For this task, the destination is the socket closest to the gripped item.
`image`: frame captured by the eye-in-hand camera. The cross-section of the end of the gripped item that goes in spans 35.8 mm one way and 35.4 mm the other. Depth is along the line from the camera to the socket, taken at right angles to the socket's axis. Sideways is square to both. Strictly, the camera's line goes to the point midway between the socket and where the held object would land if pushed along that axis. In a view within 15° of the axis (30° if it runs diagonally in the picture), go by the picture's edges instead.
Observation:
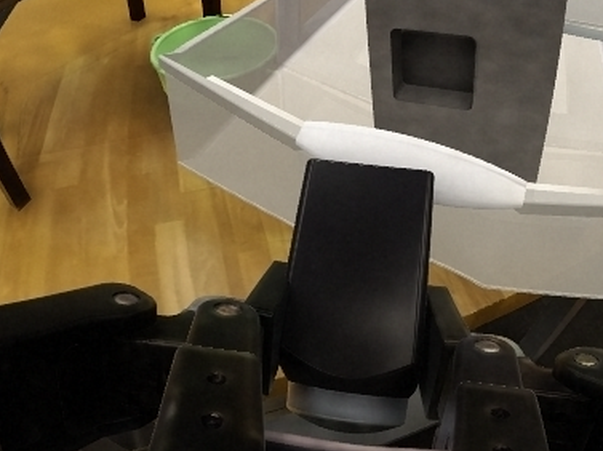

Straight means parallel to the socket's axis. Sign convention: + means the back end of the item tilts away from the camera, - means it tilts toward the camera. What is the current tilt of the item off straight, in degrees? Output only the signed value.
+16.7
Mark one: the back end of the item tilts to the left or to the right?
right
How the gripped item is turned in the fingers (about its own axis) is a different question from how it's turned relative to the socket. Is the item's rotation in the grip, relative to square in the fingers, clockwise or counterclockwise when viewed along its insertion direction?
Counterclockwise
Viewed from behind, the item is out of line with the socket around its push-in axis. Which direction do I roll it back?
Counterclockwise
